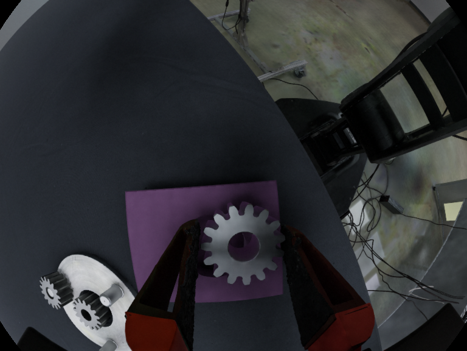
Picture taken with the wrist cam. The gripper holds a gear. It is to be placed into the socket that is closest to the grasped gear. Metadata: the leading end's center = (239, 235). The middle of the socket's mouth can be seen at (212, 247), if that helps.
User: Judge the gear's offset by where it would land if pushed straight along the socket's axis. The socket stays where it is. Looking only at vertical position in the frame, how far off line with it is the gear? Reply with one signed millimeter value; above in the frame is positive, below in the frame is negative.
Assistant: +11.3 mm
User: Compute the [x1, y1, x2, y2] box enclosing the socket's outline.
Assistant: [179, 214, 245, 277]
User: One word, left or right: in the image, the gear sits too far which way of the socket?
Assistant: right
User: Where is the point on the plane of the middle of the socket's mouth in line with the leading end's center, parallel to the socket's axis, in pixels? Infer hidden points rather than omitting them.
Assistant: (237, 231)
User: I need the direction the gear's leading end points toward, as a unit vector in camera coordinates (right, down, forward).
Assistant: [-0.07, 0.09, 0.99]
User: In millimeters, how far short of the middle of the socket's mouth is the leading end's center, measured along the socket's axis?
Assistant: Unclear from nearly end-on: probably 8 to 22 mm. A look from the side would settle it.
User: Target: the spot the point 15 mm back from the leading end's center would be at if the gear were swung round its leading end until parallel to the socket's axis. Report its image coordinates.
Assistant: (241, 241)
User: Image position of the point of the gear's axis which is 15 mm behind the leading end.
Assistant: (241, 242)
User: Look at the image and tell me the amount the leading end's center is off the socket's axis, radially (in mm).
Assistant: 20.7
